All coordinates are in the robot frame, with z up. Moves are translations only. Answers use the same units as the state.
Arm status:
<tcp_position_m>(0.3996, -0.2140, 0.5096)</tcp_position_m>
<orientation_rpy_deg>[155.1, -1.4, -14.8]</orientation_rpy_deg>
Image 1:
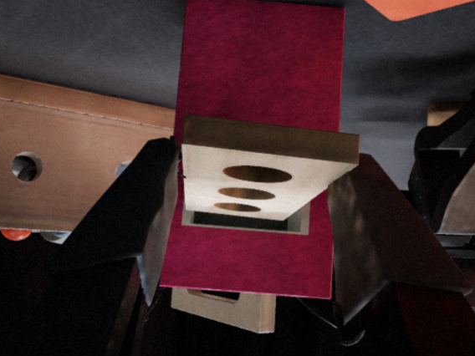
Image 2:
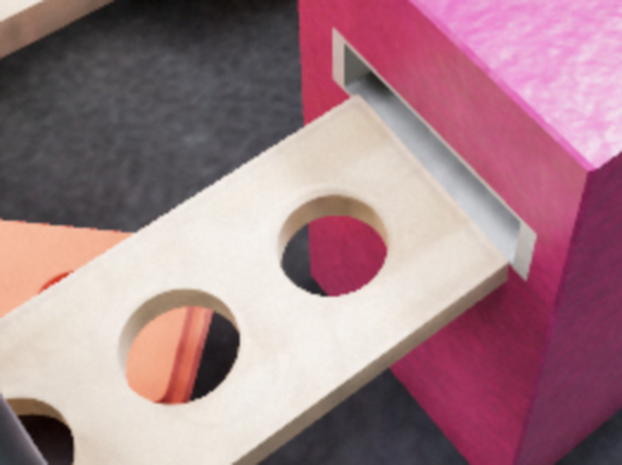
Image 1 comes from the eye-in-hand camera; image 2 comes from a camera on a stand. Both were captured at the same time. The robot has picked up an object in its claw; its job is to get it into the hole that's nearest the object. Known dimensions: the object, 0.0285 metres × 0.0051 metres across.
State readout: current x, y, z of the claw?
(0.3996, -0.2140, 0.5096)

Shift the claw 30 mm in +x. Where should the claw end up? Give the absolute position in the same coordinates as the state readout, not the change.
(0.4296, -0.2140, 0.5096)

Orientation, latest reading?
[155.1, -1.4, -14.8]
